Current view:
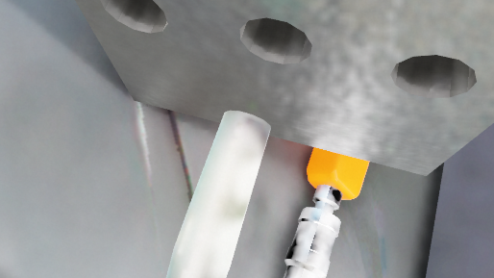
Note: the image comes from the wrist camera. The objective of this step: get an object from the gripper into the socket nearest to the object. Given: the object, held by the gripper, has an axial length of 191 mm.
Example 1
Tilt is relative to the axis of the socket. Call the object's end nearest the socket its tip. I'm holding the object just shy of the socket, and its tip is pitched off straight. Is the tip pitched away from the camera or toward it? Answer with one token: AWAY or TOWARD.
TOWARD
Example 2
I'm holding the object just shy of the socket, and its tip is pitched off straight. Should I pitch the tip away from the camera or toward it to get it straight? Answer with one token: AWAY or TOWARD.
AWAY
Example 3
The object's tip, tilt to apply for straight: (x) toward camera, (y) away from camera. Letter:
y
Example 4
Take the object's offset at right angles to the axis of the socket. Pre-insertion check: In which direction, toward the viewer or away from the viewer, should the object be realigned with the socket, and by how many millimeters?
Toward the viewer, 3.4 mm
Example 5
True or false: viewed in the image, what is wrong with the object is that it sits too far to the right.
False
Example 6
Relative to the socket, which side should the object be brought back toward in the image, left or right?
Right
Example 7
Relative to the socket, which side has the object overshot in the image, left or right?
Left
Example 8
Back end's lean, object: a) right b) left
b
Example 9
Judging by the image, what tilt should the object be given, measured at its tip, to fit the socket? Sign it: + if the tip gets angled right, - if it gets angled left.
-2°
